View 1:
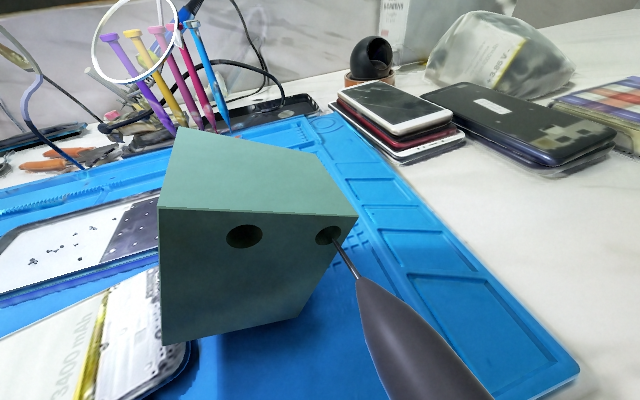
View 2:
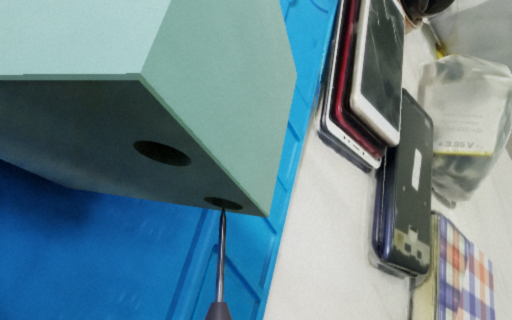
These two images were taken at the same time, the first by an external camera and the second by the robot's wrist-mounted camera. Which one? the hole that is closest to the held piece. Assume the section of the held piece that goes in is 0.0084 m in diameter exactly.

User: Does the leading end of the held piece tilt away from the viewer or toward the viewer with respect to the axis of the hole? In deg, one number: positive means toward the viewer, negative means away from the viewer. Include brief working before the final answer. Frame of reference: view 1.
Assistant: If it were straight, the held piece would be seen about 56° from end-on
It's seen about 38° from end-on
Its tail end leans 56 - 38 = 18° toward the viewer, so its leading end points away from the viewer
Final answer: -18
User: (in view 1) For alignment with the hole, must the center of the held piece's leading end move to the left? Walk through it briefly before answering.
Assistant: Leading end at (332, 237), hole at (328, 235)
Gap along the axis ≈ 0.7 mm
Pushed straight in, it lands at (331, 236)
Its miss has a component of 2.6 px to the right
Scale that way ≈ 2.66 px/mm
Offset = 2.6 / 2.66 = 1.0 mm
Final answer: yes
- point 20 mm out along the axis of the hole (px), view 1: (353, 283)
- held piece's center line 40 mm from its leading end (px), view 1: (397, 335)
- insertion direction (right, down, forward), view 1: [-0.35, -0.62, 0.70]
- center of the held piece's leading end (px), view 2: (223, 207)
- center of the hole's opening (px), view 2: (223, 203)
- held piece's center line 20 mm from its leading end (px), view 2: (219, 286)
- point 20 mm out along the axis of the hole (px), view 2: (202, 283)
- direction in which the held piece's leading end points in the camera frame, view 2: [-0.02, -0.81, 0.58]
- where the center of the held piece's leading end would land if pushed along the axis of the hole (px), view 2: (224, 205)
